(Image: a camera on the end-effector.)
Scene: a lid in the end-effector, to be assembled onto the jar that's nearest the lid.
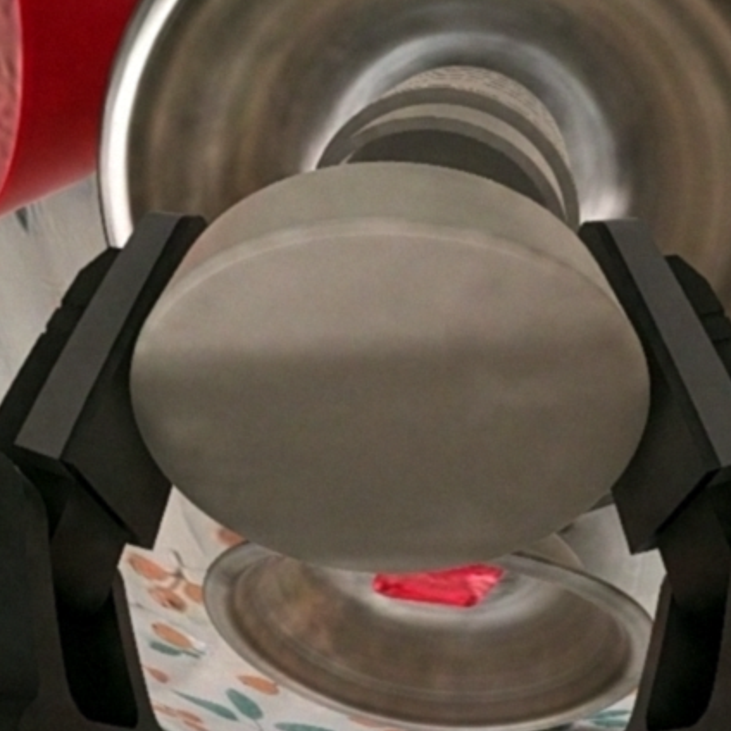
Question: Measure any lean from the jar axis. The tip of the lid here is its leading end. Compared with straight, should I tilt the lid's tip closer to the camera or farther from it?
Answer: Farther from the camera.

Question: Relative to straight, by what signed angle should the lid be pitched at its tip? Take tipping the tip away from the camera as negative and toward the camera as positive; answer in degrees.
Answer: -3°

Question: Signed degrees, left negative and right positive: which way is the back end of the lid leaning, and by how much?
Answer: +13°

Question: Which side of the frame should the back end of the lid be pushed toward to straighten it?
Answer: Left

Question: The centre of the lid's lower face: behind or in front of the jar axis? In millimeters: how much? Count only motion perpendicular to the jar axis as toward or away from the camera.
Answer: 2 mm behind
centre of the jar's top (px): [429, 253]
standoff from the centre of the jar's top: 29 mm
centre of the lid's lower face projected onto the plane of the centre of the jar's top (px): [431, 264]
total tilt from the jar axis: 13 degrees
